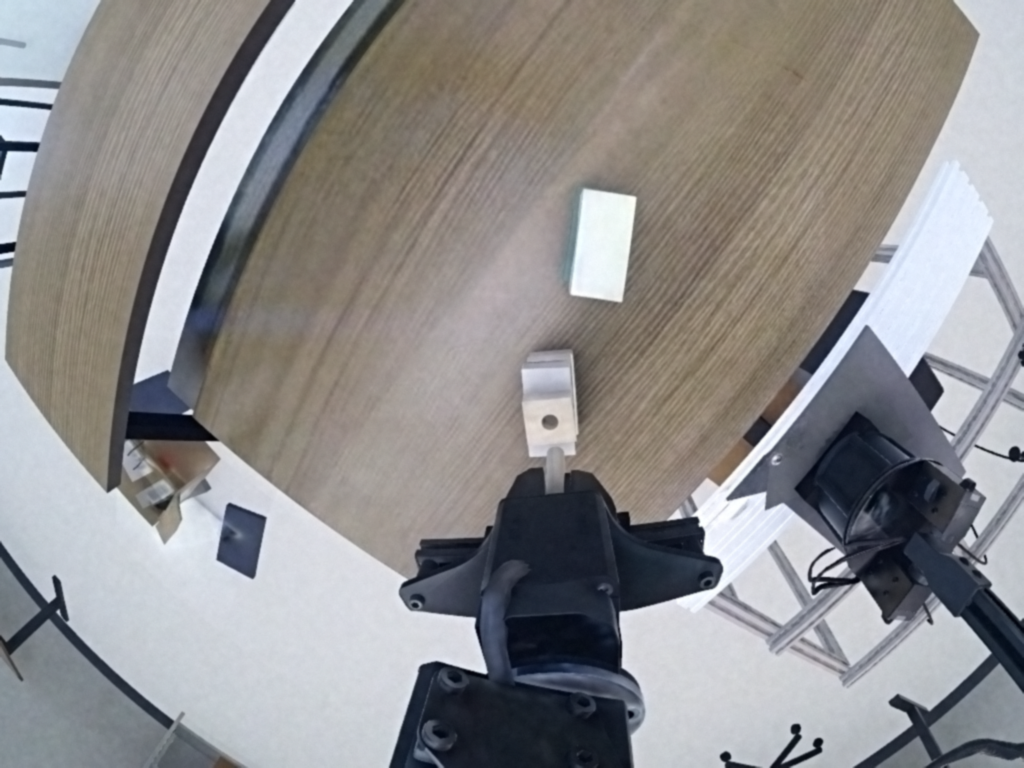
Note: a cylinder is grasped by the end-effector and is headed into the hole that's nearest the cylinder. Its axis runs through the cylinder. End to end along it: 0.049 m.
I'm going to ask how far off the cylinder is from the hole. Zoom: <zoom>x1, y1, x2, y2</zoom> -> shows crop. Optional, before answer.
<zoom>500, 380, 620, 500</zoom>
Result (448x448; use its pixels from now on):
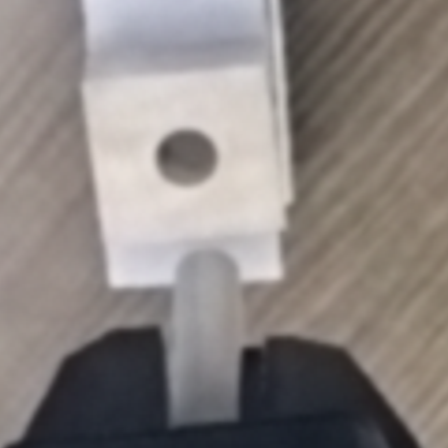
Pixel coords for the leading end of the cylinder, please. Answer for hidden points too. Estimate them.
(207, 276)
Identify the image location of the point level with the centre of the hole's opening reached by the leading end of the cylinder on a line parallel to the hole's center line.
(209, 136)
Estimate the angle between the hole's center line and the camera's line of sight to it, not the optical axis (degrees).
22°
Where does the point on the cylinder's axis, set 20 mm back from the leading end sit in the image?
(210, 366)
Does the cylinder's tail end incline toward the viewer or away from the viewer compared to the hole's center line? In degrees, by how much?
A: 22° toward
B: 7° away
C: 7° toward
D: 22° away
B
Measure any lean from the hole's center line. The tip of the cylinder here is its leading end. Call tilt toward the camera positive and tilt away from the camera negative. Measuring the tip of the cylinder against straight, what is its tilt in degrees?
+7°
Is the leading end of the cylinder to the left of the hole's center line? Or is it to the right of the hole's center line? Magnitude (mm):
right, 3.5 mm
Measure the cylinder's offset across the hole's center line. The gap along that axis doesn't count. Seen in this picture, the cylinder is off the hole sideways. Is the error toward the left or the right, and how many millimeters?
Toward the right, 3.5 mm
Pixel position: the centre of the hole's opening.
(186, 158)
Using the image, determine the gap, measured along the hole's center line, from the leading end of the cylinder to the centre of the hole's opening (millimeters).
51.3 mm
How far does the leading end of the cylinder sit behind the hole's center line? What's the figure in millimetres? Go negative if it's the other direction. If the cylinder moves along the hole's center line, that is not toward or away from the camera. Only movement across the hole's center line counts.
-3.9
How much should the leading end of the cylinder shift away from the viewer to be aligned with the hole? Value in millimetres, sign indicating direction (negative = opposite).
+3.9
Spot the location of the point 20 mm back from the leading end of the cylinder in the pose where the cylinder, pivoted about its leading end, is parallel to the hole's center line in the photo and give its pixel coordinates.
(205, 348)
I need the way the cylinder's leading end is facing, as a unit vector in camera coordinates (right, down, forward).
[0.06, -0.41, 0.91]
